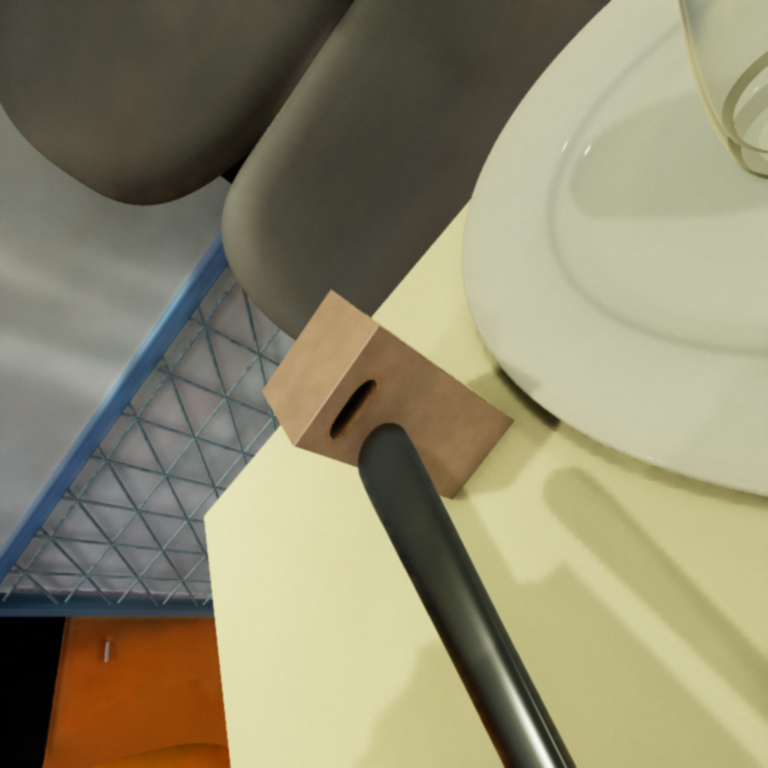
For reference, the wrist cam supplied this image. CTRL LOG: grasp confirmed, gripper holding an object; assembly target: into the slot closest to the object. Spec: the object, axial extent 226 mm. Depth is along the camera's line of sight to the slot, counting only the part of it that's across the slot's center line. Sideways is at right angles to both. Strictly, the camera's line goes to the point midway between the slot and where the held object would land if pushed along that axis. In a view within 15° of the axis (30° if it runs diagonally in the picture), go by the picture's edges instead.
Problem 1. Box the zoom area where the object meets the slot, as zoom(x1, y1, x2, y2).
zoom(260, 250, 660, 650)
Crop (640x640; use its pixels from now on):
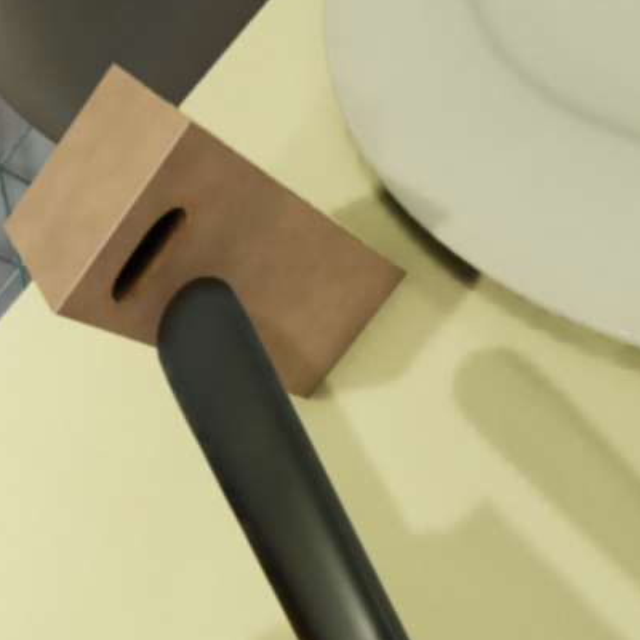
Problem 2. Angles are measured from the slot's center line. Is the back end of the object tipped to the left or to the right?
left
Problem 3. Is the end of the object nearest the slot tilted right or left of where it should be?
right
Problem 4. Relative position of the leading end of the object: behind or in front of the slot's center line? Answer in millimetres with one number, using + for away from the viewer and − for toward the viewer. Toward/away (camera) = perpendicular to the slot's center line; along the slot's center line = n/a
2
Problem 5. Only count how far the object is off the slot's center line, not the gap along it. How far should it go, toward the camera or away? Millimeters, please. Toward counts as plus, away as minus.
+2 mm
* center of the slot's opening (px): (149, 255)
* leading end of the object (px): (177, 292)
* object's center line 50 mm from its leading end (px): (292, 514)
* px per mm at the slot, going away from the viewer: 3.5
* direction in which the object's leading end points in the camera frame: [-0.35, -0.53, 0.77]
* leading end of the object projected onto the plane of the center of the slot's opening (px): (151, 261)
